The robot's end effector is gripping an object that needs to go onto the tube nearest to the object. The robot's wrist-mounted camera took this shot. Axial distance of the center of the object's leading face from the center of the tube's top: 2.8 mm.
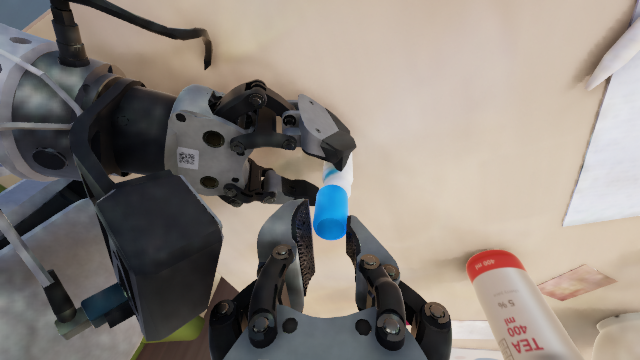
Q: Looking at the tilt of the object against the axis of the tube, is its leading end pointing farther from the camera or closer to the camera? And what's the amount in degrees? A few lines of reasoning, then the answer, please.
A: If it were straight, the object would be seen about 42° from end-on
It's seen about 34° from end-on
Its tail end leans 42 - 34 = 8° closer to the camera, so its leading end points farther from the camera
Answer: 8 degrees farther
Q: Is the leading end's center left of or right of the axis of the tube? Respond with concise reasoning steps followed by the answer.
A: Leading end at [332, 197], tube at [336, 193]
Gap along the axis ≈ 2.8 mm
Pushed straight on, it lands at [332, 195]
Its miss has a component of 4.5 px left
Scale that way ≈ 1.27 px/mm
Offset = 4.5 / 1.27 = 3.5 mm
Answer: Left
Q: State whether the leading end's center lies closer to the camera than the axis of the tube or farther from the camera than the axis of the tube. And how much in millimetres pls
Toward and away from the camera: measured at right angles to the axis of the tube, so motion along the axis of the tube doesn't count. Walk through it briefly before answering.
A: Leading end at [332, 197], tube at [336, 193]
Gap along the axis ≈ 2.8 mm
Pushed straight on, it lands at [332, 195]
Its miss has a component of 2.6 px farther from the camera
Scale that way ≈ 0.95 px/mm
Offset = 2.6 / 0.95 = 2.7 mm
Answer: 2.7 mm farther
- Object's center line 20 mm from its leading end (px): [331, 213]
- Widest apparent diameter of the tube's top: 28 px
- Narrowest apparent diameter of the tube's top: 21 px
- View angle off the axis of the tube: 41 degrees
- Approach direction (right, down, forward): [0.08, -0.62, 0.78]
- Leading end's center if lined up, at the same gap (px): [336, 195]
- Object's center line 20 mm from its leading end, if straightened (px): [331, 216]
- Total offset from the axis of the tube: 4.5 mm
